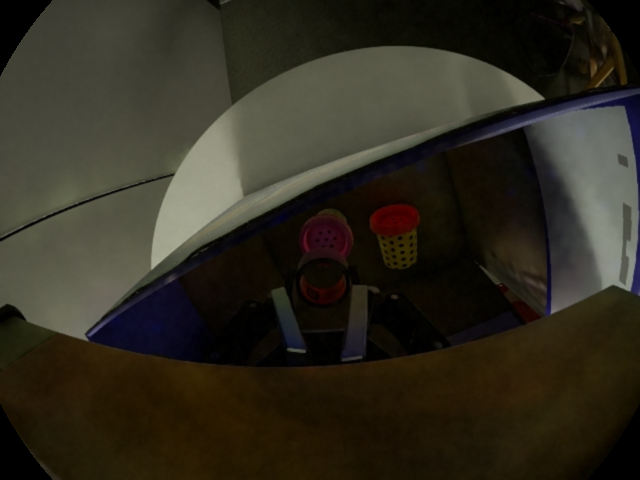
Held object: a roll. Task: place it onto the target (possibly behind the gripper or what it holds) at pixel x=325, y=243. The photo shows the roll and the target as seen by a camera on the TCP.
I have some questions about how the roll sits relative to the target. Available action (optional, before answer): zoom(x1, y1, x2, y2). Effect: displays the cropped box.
zoom(240, 210, 370, 340)
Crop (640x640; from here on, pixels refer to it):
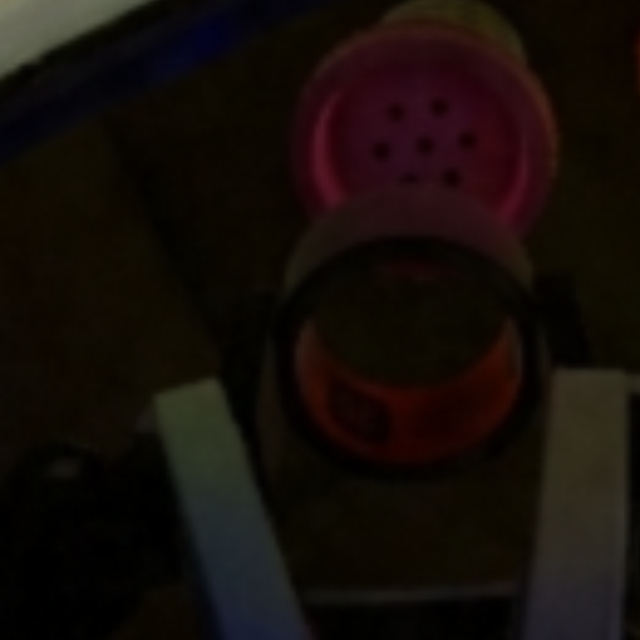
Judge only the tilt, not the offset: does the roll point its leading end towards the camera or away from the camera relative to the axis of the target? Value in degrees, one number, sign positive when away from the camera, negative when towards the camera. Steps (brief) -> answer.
If it were straight, the roll would be seen about 30° from end-on
It's seen about 24° from end-on
Its back end leans 30 - 24 = 6° towards the camera, so its leading end points away from the camera
Answer: 6
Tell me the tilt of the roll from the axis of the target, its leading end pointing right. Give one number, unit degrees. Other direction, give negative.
-5
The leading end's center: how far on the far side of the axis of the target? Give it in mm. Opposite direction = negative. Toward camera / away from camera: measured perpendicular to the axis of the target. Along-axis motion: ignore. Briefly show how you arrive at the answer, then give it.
Leading end at (409, 301), target at (419, 163)
Gap along the axis ≈ 16.1 mm
Pushed straight on, it lands at (419, 261)
Its miss has a component of 94.7 px away from the camera
Scale that way ≈ 4.73 px/mm
Offset = 94.7 / 4.73 = 20.0 mm
Answer: 20.0
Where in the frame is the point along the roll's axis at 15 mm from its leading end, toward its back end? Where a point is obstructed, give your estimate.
(409, 337)
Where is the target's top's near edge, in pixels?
(450, 39)
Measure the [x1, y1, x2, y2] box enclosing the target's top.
[290, 36, 551, 280]
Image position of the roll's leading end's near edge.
(438, 184)
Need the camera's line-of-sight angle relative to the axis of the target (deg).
23
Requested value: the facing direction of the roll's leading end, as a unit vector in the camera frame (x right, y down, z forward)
[0.01, -0.29, 0.96]
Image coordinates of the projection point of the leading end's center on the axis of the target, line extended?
(409, 198)
